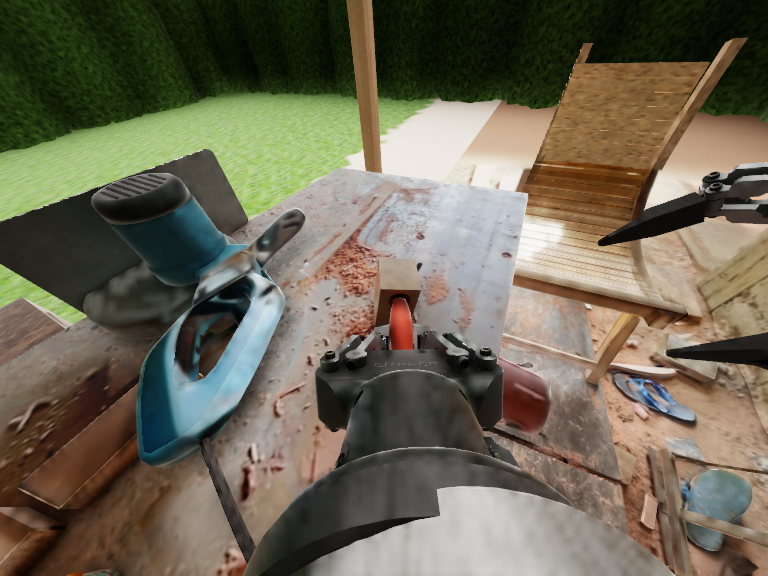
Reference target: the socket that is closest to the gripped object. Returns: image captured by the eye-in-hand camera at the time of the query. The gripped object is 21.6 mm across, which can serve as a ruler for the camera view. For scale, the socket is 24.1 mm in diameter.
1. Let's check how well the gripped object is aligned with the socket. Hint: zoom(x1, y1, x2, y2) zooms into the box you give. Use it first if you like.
zoom(350, 280, 450, 380)
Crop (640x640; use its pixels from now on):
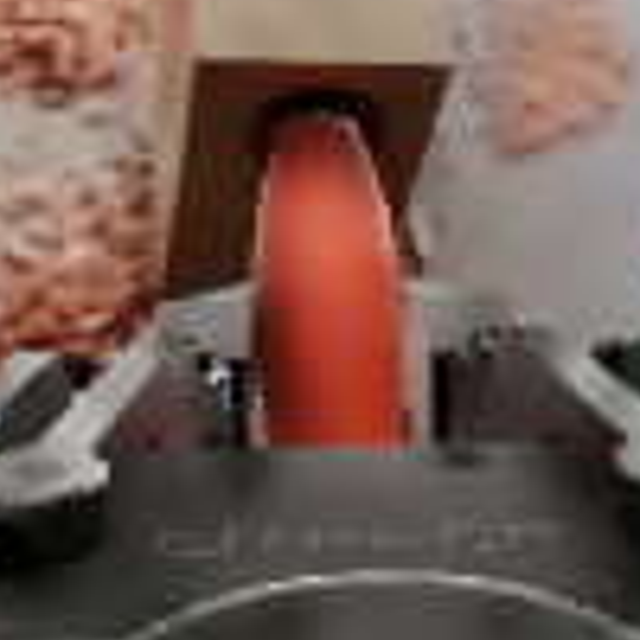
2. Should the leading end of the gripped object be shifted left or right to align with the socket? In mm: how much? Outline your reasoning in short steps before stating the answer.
Leading end at [317, 137], socket at [316, 132]
Gap along the axis ≈ 1.2 mm
Pushed straight in, it lands at [316, 131]
Its miss has a component of 0.9 px right
Scale that way ≈ 6.08 px/mm
Offset = 0.9 / 6.08 = 0.1 mm
So: 0.1 mm left
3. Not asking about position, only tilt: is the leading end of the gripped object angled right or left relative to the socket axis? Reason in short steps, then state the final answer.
Leading end at [317, 137]
30 mm back along its center line: [326, 303]
If it were straight, that would be at [337, 294]
The difference has a component of 12.3 px left
At about 6.61 px/mm, that's 12.3 / 6.61 = 1.9 mm
Its rear end leans asin(1.9 / 30) = 4° that way, so its leading end points right
So: Right
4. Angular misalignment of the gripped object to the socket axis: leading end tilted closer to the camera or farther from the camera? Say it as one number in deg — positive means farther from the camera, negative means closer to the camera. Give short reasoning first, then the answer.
If it were straight, the gripped object would be seen about 53° from end-on
It's seen about 58° from end-on
Its rear end leans 58 - 53 = 5° farther from the camera, so its leading end points closer to the camera
So: -5
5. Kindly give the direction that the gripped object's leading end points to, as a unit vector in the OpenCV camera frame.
[-0.01, -0.81, 0.58]
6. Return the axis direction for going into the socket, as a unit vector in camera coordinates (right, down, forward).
[-0.06, -0.75, 0.66]
